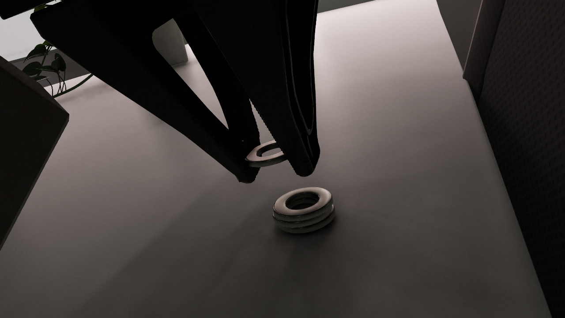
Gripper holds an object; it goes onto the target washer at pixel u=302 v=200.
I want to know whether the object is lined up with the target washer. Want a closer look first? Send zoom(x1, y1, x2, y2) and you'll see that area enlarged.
zoom(210, 120, 390, 300)
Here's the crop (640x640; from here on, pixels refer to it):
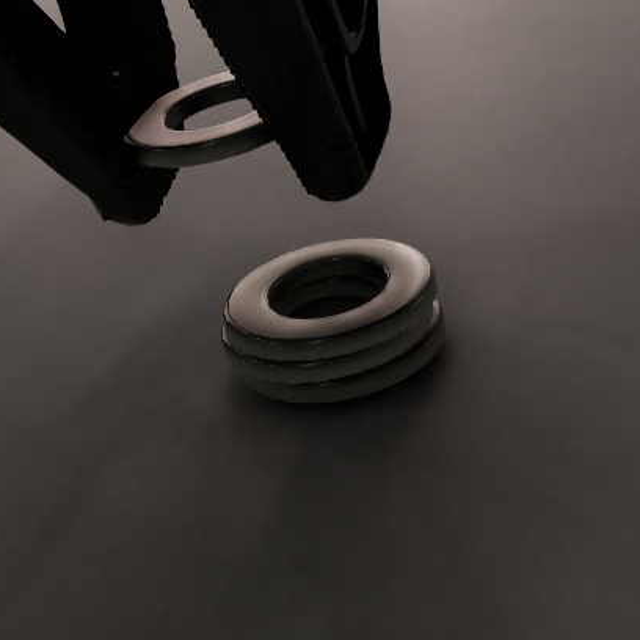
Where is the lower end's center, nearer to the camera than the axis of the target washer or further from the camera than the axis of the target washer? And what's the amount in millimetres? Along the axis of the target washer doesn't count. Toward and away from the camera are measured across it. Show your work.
Lower end at (225, 122), target washer at (326, 285)
Gap along the axis ≈ 13.2 mm
Pushed straight on, it lands at (255, 245)
Its miss has a component of 55.5 px further from the camera
Scale that way ≈ 4.57 px/mm
Offset = 55.5 / 4.57 = 12.1 mm
So: further, 12.1 mm
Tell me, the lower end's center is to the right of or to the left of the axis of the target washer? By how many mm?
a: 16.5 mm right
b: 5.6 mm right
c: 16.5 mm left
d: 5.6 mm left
d
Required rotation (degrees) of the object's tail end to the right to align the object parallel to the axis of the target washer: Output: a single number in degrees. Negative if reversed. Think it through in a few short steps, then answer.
Lower end at (225, 122)
10 mm back along its center line: (194, 24)
If it were straight, that would be at (200, 23)
The difference has a component of 6.1 px to the left
At about 10.76 px/mm, that's 6.1 / 10.76 = 0.6 mm
Its tail end leans asin(0.6 / 10) = 3° that way, so its lower end points to the right
So: 3
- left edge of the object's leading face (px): (126, 151)
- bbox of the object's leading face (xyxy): [126, 79, 323, 168]
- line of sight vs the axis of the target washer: 63 degrees
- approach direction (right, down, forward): [0.22, 0.91, 0.35]
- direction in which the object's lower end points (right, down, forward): [0.28, 0.90, 0.34]
